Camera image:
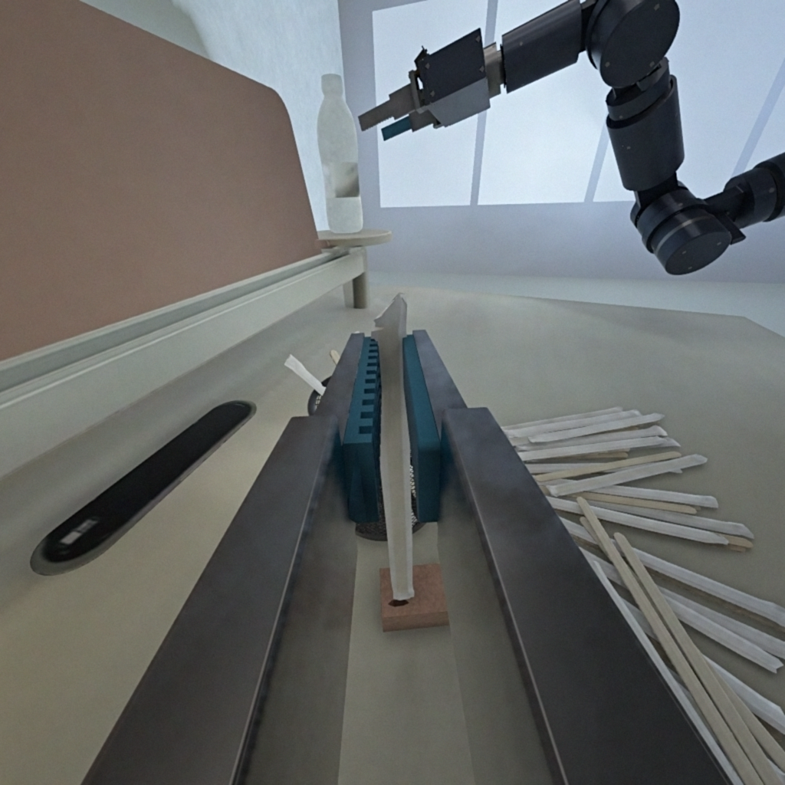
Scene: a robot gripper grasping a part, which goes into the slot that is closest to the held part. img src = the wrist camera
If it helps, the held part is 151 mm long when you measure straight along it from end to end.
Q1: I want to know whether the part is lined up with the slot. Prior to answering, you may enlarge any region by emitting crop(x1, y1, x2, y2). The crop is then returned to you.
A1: crop(360, 540, 460, 640)
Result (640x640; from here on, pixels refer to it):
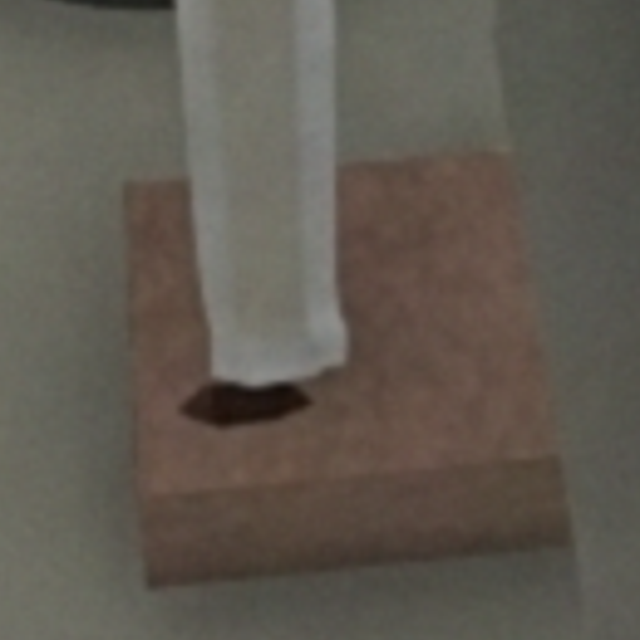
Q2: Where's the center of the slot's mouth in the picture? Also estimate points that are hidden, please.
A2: [246, 402]
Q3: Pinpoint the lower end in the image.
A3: [278, 367]
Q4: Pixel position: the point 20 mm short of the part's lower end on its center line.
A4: [271, 234]
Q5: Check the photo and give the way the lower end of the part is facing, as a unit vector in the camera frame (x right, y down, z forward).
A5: [0.04, 0.84, 0.54]
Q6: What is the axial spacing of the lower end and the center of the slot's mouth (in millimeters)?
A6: 17.4
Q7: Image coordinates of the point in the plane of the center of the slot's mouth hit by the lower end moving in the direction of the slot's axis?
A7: [280, 471]
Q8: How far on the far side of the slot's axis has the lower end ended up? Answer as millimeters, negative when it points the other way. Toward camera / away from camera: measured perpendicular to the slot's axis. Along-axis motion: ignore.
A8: -5.3
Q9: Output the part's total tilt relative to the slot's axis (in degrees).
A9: 1
